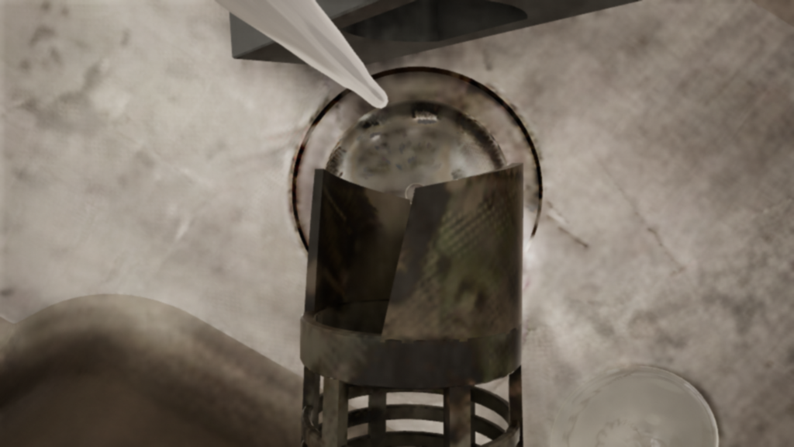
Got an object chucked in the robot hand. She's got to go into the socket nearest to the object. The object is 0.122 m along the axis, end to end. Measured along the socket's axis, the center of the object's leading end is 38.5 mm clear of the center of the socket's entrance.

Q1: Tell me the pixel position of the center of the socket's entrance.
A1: (430,23)

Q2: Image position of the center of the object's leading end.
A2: (411,166)

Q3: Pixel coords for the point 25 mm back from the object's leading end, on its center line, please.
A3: (411,270)

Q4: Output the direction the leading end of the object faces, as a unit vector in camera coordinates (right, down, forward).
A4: [0.01, -1.00, 0.00]

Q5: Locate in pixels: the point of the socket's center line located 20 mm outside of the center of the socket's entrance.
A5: (431,96)

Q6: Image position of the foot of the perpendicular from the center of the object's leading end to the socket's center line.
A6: (431,160)

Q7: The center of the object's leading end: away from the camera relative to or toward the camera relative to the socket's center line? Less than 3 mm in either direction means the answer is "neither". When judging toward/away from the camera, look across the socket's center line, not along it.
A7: Toward

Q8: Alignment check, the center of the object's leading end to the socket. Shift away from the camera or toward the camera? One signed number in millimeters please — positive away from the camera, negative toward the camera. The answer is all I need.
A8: 29

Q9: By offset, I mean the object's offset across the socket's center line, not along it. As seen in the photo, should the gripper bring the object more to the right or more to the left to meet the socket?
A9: It should bring it more to the right.

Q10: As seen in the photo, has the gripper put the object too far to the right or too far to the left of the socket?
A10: It has put it too far to the left.

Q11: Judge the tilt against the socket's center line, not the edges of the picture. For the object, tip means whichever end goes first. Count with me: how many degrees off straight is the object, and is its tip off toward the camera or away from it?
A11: 9 degrees, away from the camera.

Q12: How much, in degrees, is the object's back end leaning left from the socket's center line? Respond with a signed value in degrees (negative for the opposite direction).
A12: 1
